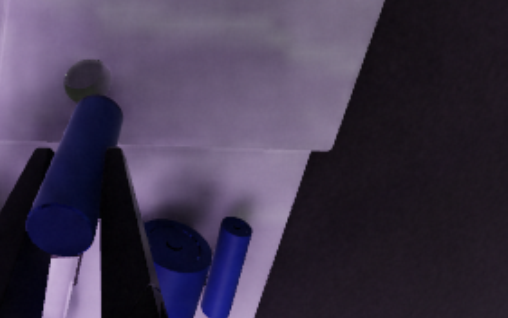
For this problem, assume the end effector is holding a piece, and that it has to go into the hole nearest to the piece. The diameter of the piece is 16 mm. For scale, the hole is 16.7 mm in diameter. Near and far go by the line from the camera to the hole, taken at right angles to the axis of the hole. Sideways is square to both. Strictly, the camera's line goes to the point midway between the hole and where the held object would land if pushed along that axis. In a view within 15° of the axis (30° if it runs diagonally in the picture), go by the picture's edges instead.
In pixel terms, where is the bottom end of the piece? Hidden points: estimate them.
(98, 115)
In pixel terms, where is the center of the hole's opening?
(88, 82)
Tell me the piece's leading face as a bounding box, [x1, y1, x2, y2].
[74, 93, 123, 136]
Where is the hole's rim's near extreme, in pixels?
(77, 62)
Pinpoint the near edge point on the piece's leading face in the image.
(88, 95)
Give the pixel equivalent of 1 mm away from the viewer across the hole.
2.6
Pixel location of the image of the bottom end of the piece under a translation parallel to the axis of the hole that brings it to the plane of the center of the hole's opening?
(88, 95)
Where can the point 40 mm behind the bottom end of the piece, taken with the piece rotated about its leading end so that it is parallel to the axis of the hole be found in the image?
(137, 188)
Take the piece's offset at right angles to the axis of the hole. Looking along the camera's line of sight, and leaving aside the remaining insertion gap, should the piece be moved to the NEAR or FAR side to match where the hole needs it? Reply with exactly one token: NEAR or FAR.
NEAR
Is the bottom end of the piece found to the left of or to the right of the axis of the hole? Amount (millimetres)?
Left, 2 mm
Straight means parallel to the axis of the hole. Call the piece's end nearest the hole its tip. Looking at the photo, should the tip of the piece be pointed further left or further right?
It should be pointed further left.
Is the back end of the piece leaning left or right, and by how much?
Left, 24°
